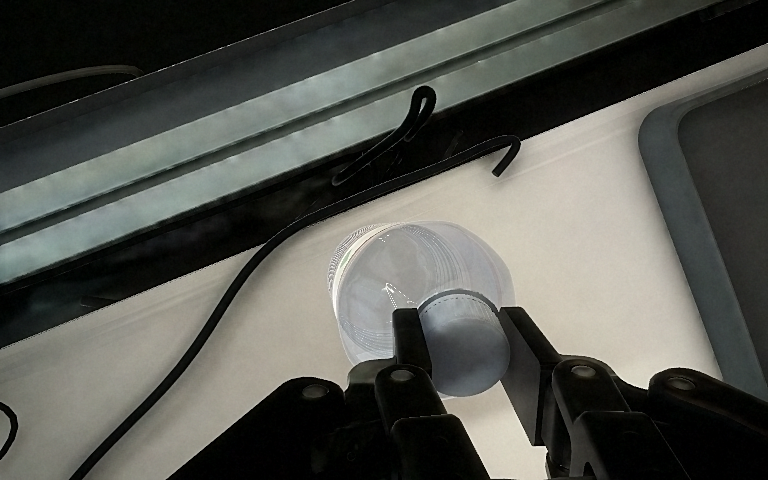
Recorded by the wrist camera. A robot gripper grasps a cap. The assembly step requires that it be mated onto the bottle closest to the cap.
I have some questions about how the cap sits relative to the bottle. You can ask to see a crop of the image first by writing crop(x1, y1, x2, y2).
crop(370, 260, 510, 400)
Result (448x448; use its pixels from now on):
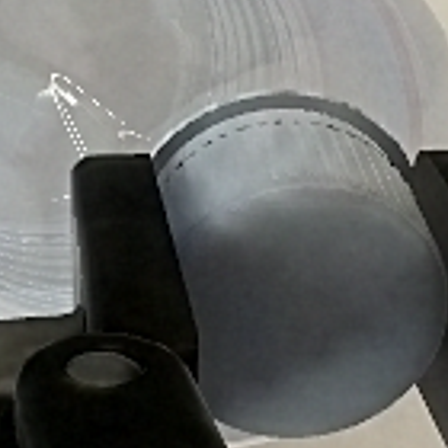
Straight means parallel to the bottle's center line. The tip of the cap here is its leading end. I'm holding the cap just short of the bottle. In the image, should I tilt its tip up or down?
Down
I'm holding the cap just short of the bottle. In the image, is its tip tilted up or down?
Up
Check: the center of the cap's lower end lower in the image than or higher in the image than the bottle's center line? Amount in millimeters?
0.1 mm higher
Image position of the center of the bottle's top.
(256, 212)
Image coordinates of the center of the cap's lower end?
(271, 221)
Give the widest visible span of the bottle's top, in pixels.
250
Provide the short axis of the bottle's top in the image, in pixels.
239
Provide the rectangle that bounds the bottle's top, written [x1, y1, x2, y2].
[135, 88, 376, 334]
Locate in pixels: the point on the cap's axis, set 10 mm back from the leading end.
(289, 278)
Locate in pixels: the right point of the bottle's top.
(377, 209)
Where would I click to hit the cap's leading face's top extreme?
(280, 86)
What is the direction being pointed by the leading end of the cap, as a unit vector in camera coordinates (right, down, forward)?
[-0.04, -0.36, 0.93]
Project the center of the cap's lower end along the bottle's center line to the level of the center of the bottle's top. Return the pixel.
(257, 210)
